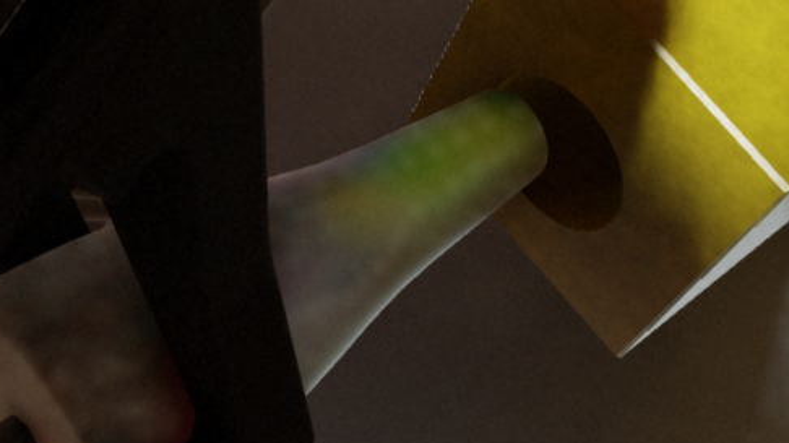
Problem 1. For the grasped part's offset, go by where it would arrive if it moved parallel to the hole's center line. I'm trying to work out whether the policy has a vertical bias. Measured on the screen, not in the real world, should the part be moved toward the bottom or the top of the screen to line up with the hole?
Bottom
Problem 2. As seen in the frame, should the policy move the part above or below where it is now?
Below
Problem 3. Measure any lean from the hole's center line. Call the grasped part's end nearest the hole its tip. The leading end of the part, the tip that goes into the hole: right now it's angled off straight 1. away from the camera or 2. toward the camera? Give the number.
1
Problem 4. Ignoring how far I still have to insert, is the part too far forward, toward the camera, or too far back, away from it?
It's too far back.
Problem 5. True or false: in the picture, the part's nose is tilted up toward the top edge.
False
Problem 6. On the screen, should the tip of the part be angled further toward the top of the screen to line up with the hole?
Yes
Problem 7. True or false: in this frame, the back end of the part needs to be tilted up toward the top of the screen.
False
